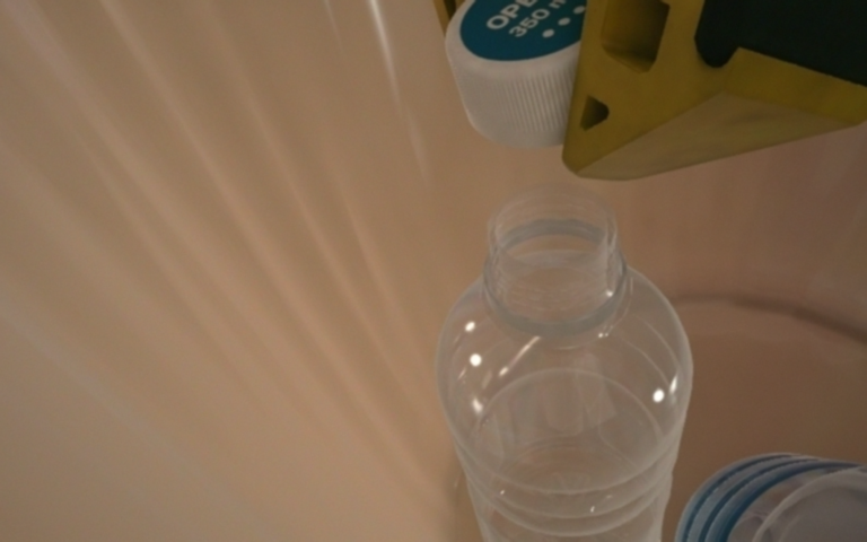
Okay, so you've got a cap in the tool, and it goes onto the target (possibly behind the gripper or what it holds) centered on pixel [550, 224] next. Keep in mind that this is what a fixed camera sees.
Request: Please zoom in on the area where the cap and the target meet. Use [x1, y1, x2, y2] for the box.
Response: [370, 0, 760, 390]
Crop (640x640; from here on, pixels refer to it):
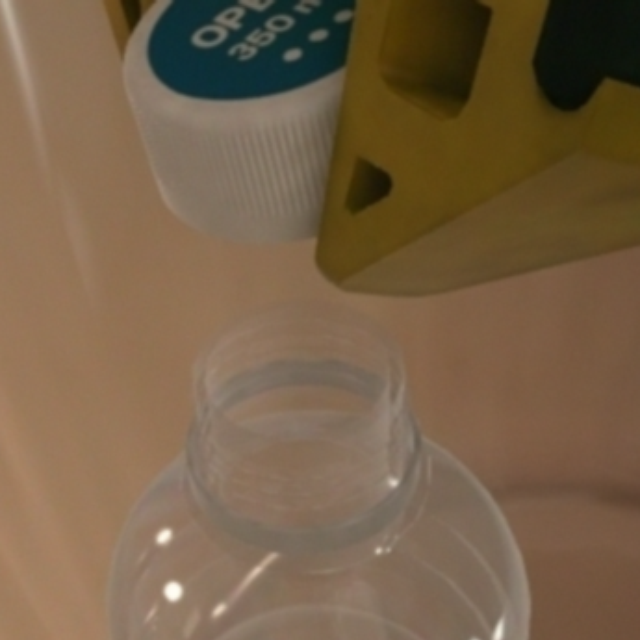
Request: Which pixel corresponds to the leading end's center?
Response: [299, 141]
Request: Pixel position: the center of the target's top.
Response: [296, 369]
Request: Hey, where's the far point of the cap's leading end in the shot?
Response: [293, 56]
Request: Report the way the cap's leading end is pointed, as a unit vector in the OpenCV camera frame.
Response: [0.31, 0.60, 0.74]
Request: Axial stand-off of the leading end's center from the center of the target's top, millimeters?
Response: 31 mm
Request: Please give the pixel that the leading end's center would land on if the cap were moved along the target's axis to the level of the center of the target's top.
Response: [310, 352]
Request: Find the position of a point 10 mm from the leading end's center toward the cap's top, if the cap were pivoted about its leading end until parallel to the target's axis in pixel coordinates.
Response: [295, 54]
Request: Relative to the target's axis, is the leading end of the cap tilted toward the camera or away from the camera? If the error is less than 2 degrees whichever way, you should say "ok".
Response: away
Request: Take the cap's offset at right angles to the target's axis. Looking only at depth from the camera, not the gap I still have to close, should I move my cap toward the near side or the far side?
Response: Toward the near side.
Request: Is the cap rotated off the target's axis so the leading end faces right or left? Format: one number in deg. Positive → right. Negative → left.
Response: 8
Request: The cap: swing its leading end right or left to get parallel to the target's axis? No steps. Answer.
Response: left
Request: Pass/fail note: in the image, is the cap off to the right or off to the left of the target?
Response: Off to the right
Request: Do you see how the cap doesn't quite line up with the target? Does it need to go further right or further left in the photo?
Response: It needs to go further left.
